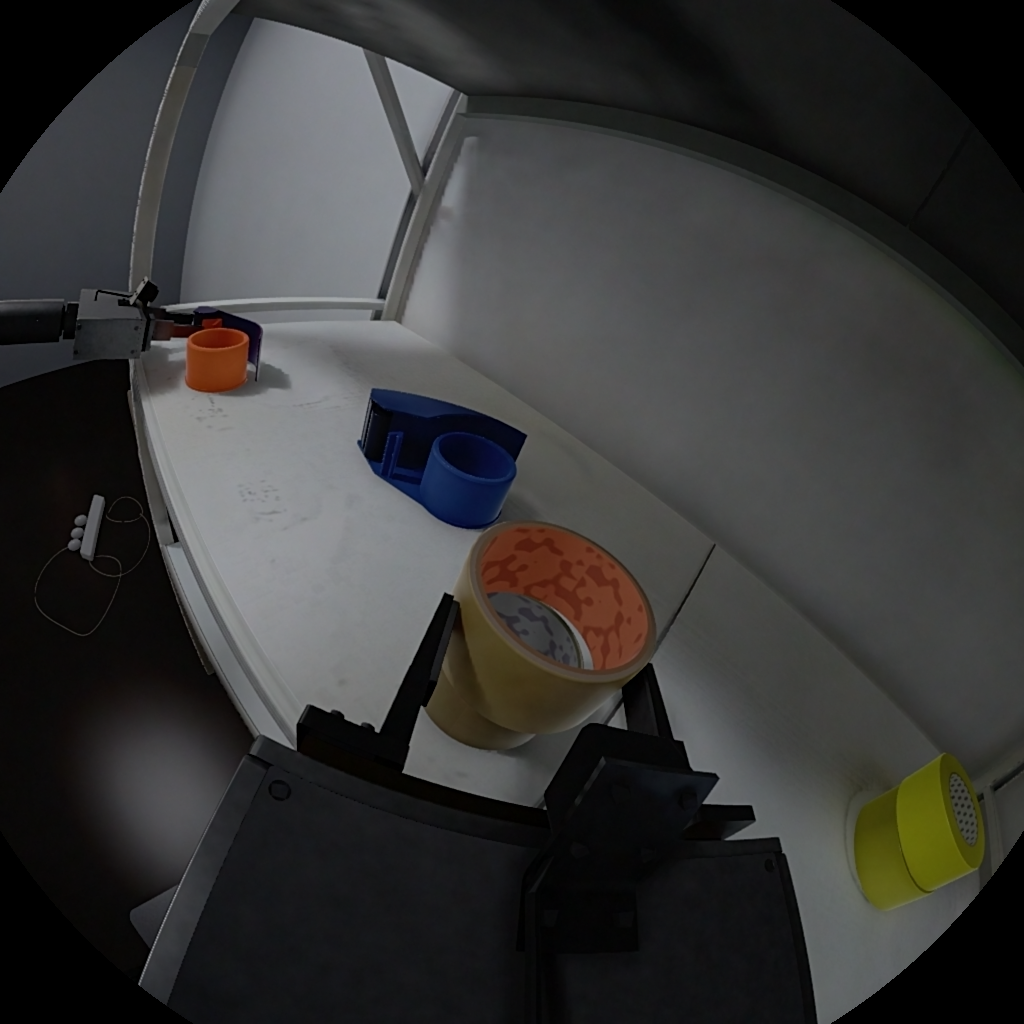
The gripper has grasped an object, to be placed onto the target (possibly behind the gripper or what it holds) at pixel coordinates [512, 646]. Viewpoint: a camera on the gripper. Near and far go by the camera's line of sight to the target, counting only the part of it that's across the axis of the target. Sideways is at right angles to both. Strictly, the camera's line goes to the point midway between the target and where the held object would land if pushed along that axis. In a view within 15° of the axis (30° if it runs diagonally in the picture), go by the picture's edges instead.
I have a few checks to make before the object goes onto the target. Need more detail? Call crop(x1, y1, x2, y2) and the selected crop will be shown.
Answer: crop(330, 500, 700, 870)
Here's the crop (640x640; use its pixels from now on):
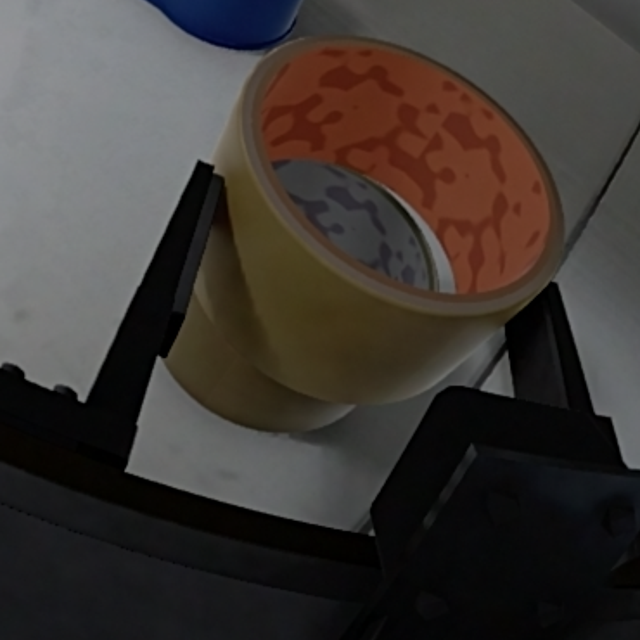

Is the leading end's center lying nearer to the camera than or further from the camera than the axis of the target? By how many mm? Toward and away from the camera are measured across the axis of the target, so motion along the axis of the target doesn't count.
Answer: 10.8 mm nearer

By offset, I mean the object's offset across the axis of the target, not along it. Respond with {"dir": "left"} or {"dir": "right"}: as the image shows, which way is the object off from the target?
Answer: {"dir": "right"}

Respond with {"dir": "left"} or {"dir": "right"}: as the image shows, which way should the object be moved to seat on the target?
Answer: {"dir": "left"}

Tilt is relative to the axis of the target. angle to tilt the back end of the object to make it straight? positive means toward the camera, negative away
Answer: +2°

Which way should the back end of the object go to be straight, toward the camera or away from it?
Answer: Toward the camera, by 2°.

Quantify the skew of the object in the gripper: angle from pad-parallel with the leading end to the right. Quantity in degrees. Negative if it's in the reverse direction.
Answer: -1
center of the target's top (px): [316, 252]
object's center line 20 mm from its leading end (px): [367, 221]
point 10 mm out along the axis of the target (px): [328, 234]
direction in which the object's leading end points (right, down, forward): [-0.37, 0.75, 0.54]
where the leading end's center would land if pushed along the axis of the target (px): [318, 288]
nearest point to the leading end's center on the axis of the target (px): [334, 226]
